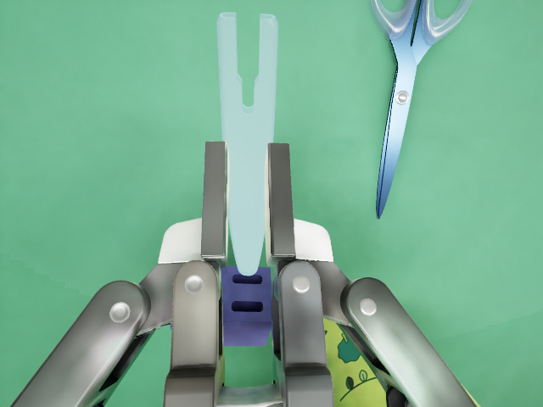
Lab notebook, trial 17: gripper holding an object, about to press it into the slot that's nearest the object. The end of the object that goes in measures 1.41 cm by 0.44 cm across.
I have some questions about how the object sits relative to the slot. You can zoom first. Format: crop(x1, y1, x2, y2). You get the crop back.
crop(190, 200, 290, 300)
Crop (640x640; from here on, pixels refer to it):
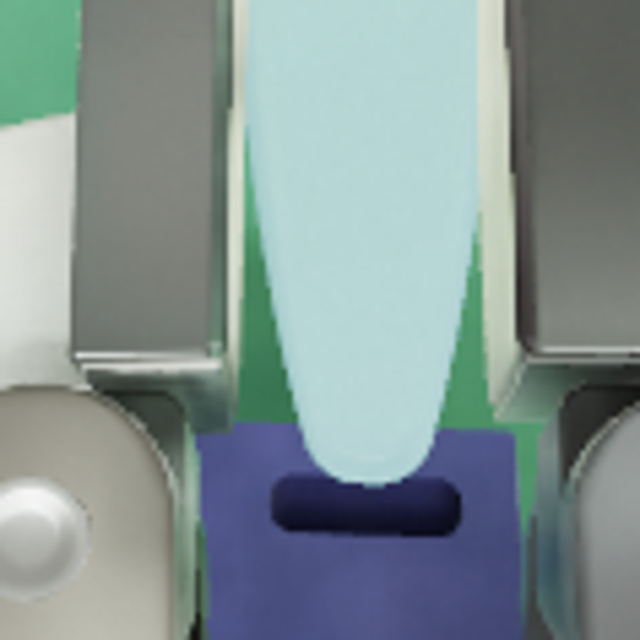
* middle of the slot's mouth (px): [366, 505]
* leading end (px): [368, 474]
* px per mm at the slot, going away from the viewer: 11.6
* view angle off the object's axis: 35 degrees
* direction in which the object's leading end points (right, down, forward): [-0.05, 0.74, 0.67]
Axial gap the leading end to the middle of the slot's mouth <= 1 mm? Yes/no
yes
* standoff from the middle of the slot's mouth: 0.6 mm
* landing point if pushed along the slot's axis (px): [368, 478]
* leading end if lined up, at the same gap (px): [367, 501]
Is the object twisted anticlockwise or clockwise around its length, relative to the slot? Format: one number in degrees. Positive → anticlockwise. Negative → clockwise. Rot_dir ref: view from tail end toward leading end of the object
-3
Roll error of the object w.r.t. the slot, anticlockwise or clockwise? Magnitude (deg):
3 degrees clockwise
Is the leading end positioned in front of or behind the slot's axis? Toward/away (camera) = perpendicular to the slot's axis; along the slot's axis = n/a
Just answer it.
behind
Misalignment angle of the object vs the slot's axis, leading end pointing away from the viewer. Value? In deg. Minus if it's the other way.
-4
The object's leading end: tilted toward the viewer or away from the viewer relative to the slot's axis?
toward
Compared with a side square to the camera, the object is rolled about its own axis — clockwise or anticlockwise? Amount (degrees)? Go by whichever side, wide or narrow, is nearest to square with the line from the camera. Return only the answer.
2 degrees clockwise
